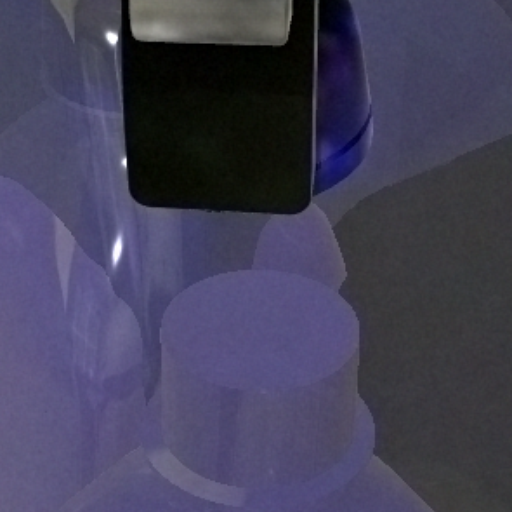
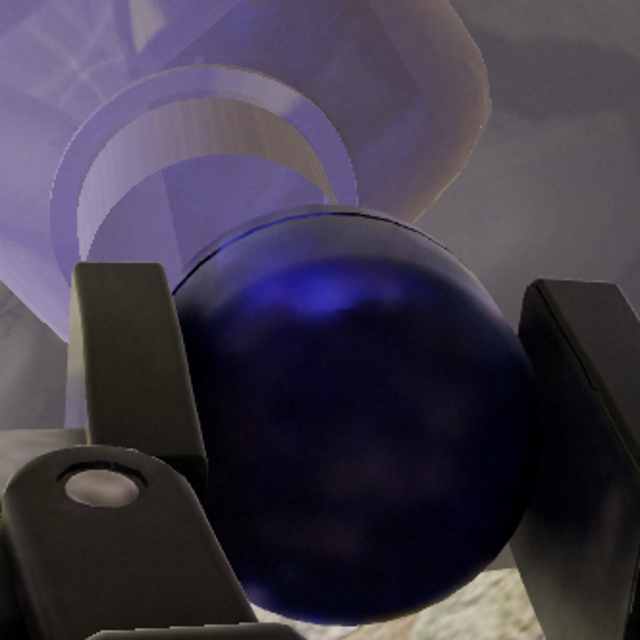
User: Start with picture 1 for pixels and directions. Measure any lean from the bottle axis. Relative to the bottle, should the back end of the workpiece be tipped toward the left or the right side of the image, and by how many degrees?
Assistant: Toward the right side, 8 degrees

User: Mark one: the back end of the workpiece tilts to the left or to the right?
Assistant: left

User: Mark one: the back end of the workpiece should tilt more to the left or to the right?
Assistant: right

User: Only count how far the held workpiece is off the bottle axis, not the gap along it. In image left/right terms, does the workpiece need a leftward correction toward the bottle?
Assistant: No

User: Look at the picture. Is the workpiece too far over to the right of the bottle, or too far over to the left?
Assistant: left

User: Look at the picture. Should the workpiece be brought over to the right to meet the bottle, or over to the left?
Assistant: right

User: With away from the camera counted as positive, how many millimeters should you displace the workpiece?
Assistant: -6 mm
